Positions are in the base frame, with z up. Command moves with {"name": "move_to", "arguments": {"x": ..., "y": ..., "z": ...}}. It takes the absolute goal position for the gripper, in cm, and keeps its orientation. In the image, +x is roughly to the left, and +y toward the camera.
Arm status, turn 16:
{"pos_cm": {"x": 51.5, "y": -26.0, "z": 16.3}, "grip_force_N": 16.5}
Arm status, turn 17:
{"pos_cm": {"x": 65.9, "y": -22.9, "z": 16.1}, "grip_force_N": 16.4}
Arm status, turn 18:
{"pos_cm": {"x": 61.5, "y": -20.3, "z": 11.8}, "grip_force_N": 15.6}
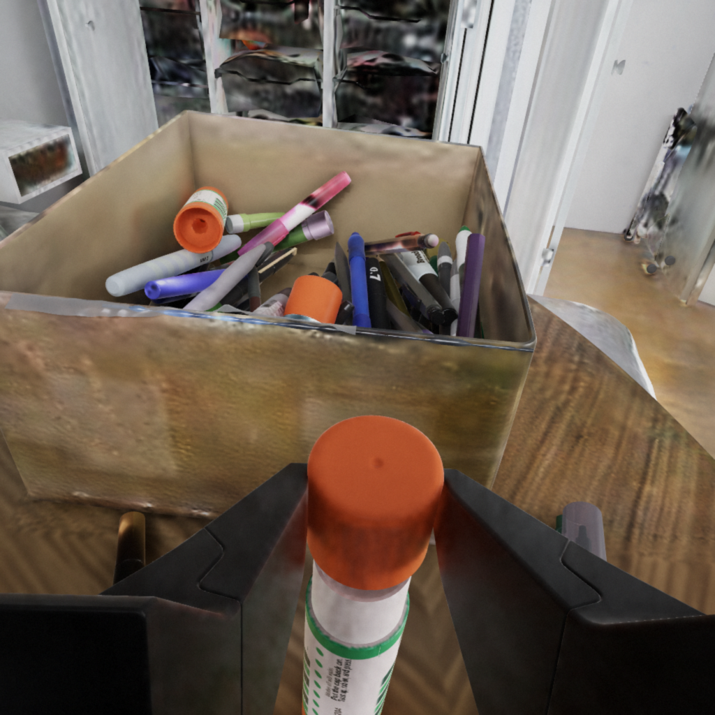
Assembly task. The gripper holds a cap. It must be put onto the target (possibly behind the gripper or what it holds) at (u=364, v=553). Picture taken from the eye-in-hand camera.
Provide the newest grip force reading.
15.6 N

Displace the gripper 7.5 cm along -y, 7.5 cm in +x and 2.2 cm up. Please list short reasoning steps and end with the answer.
Now at {"x": 61.5, "y": -20.3, "z": 11.8}
Move by {"x": 7.5, "y": -7.5, "z": 2.2}
x: 61.5 + 7.5 = 69.0
y: -20.3 - 7.5 = -27.8
z: 11.8 + 2.2 = 14.0
Final answer: {"name": "move_to", "arguments": {"x": 69.0, "y": -27.8, "z": 14.0}}
